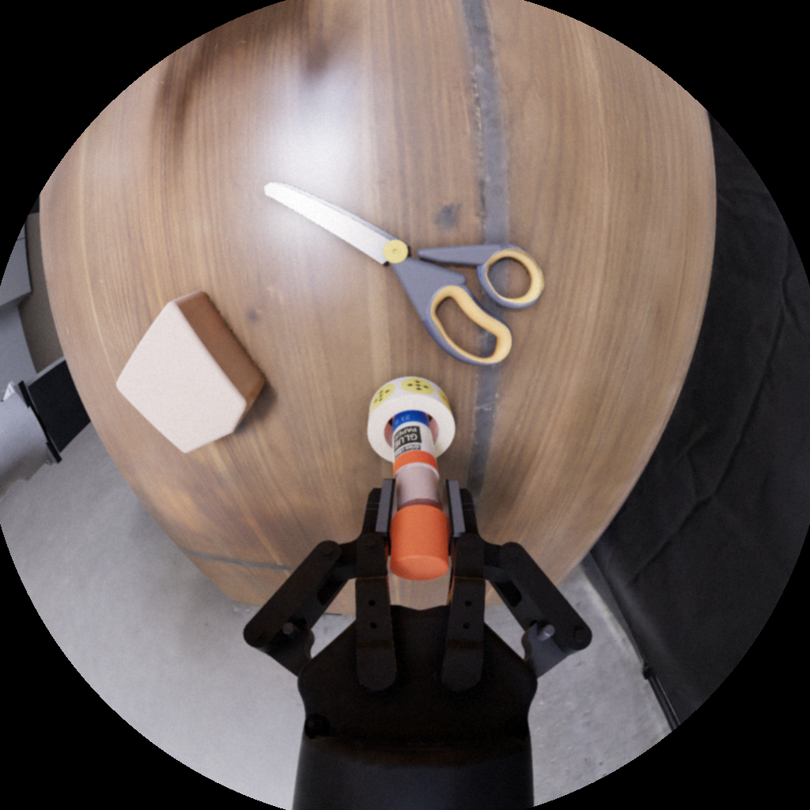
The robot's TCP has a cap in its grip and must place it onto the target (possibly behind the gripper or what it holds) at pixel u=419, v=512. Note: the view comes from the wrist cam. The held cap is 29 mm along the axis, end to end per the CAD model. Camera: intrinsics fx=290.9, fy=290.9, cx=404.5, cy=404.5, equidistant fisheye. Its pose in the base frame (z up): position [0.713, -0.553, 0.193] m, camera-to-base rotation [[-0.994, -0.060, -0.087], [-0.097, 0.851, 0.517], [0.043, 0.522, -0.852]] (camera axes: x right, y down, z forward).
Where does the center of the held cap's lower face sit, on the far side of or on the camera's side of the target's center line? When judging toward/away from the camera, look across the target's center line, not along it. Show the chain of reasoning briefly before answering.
Leading end at (419, 520), target at (419, 512)
Gap along the axis ≈ 6.8 mm
Pushed straight on, it lands at (418, 510)
Its miss has a component of 1.9 px towards the camera
Scale that way ≈ 1.13 px/mm
Offset = 1.9 / 1.13 = 1.7 mm
Answer: Camera's side
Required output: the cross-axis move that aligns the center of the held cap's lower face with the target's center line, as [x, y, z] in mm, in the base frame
[-0.7, 1.6, 0.0]
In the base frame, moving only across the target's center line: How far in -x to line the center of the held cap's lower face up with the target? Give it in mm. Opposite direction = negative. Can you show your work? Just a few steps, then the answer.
Move right ≈ 0.4 mm, along [-0.98, -0.19, 0.00]
Move away from the camera ≈ 1.7 mm, along [-0.19, 0.98, 0.00]
x: 0.4 × -0.98 + 1.7 × -0.19 = -0.7 mm
Answer: 0.7
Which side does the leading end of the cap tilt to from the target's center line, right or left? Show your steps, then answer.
Leading end at (419, 520)
20 mm back along its center line: (419, 554)
If it were straight, that would be at (423, 554)
The difference has a component of 3.6 px left
At about 2.16 px/mm, that's 3.6 / 2.16 = 1.7 mm
Its back end leans asin(1.7 / 20) = 5° that way, so its leading end points right
Answer: Right
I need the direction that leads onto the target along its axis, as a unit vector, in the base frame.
[0.00, 0.00, -1.00]
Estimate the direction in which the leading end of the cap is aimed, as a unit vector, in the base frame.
[-0.08, -0.02, -1.00]
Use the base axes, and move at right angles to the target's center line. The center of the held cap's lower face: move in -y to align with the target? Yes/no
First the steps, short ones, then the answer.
Move right ≈ 0.4 mm, along [-0.98, -0.19, 0.00]
Move away from the camera ≈ 1.7 mm, along [-0.19, 0.98, 0.00]
y: 0.4 × -0.19 + 1.7 × 0.98 = 1.6 mm
Answer: No
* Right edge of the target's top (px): (442, 509)
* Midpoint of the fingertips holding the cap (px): (420, 498)
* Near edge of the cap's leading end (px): (418, 504)
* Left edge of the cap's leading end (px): (393, 521)
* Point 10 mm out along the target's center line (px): (421, 527)
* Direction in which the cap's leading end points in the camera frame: [0.04, -0.53, 0.85]
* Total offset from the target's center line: 1.7 mm
